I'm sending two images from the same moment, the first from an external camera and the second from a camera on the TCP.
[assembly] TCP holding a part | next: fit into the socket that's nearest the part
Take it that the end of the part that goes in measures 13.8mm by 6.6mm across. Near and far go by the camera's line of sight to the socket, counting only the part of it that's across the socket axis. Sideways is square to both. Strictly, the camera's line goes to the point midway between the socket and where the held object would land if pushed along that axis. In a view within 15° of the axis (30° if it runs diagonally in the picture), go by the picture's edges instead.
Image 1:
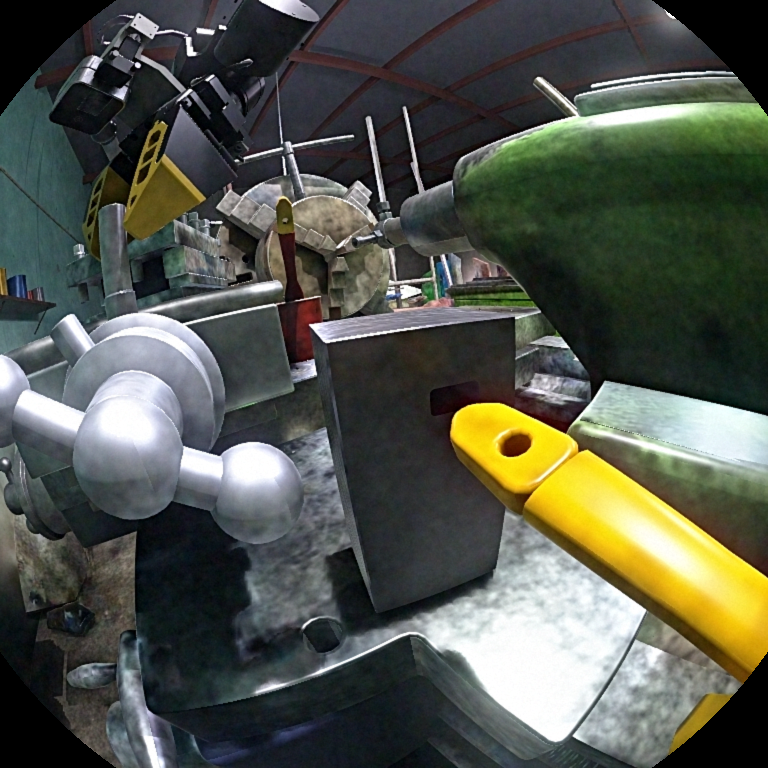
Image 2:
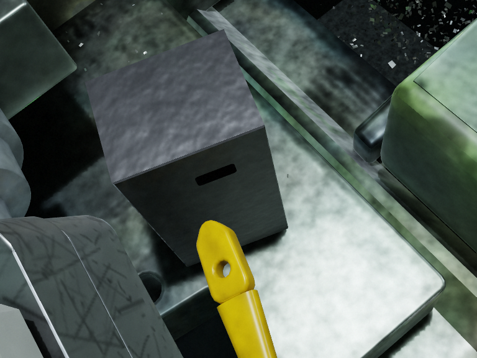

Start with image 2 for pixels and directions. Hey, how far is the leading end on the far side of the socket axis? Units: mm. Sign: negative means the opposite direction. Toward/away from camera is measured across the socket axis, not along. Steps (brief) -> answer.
Image 2: leading end at [209, 222], socket at [216, 174]
Image 1: leading end at [463, 419], socket at [455, 398]
Let g be the gap along the axis, d the offset away from image 2's camera, and s the offset to the right in image 2
s ≈ -7.4 mm
In image 2 it looks 14.0 mm out along the axis: 0.89 g + 0.45 d + 0.01 s = 14.0
In image 1 it looks 2.9 mm across the axis (down is positive): 0.82 d - 0.58 s = 2.9
Solving: g = 16.7 mm, d = -1.7 mm
Answer: -1.7

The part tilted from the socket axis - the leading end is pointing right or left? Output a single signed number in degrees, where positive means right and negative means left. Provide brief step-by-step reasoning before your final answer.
Leading end at [209, 222]
30 mm back along its center line: [240, 308]
If it were straight, that would be at [238, 308]
The difference has a component of 1.5 px right
At about 3.27 px/mm, that's 1.5 / 3.27 = 0.5 mm
Its back end leans asin(0.5 / 30) = 1° that way, so its leading end points left
Answer: -1

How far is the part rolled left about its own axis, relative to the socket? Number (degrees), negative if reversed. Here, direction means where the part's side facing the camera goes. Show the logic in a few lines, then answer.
Across its leading end, its midline runs from [202, 226] to [217, 218]
Matched to the socket, that would run from [200, 226] to [218, 219]
So it's rolled about 19° left
Answer: +19

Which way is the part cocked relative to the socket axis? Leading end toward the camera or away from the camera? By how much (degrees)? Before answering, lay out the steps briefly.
Leading end at [209, 222]
30 mm back along its center line: [240, 308]
If it were straight, that would be at [238, 308]
The difference has a component of 0.1 px away from the camera
At about 0.78 px/mm, that's 0.1 / 0.78 = 0.1 mm
Its back end leans asin(0.1 / 30) = 0° that way
Answer: 0°
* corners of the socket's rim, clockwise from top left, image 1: [429, 390], [478, 379], [478, 405], [430, 417]
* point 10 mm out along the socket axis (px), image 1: [476, 410]
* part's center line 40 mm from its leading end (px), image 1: [627, 534]
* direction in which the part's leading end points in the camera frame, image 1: [-0.31, -0.27, 0.91]
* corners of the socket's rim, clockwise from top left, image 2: [194, 178], [233, 162], [237, 171], [198, 186]
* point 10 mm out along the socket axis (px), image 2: [225, 199]
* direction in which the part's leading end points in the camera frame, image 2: [-0.34, -0.84, 0.42]
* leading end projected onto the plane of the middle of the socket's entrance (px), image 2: [194, 179]
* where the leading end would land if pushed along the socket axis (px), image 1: [429, 395]
